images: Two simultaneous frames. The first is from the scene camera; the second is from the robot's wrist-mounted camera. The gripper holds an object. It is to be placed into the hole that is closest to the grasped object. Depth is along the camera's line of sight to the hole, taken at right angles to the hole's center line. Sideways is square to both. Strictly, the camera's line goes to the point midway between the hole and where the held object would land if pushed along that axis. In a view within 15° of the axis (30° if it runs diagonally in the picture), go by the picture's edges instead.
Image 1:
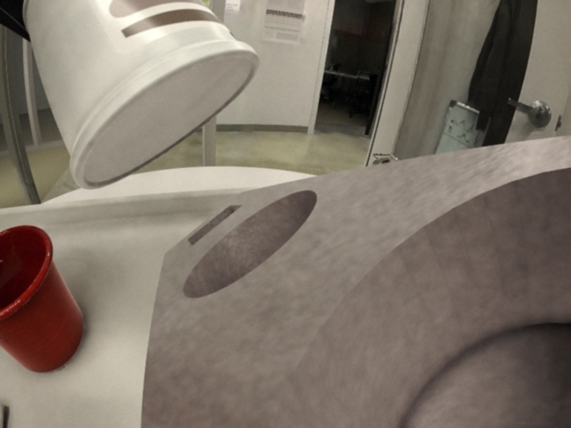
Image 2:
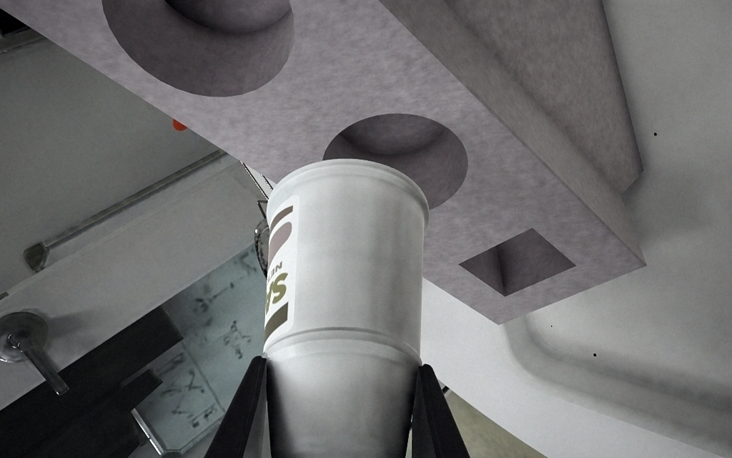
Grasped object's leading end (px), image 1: (171, 125)
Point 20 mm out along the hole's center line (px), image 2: (396, 214)
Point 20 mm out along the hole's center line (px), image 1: (206, 186)
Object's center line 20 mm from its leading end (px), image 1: (128, 59)
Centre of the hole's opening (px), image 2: (394, 170)

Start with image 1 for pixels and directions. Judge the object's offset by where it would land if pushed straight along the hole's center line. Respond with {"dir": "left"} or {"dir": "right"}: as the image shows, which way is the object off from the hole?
{"dir": "right"}

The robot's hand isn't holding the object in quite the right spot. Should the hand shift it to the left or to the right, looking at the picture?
It should shift it to the left.

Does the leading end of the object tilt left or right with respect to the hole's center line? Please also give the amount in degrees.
0.7° left
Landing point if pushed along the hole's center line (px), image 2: (350, 131)

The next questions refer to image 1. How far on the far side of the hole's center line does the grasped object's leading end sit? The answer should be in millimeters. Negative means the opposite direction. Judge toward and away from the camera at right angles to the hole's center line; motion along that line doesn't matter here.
-23.4

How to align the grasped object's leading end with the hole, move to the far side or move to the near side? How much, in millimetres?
23.4 mm to the far side
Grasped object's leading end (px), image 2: (348, 214)
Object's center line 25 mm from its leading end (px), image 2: (346, 289)
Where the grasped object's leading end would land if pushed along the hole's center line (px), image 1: (266, 255)
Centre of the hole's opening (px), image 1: (246, 239)

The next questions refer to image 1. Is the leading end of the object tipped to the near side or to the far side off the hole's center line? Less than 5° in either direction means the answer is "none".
none
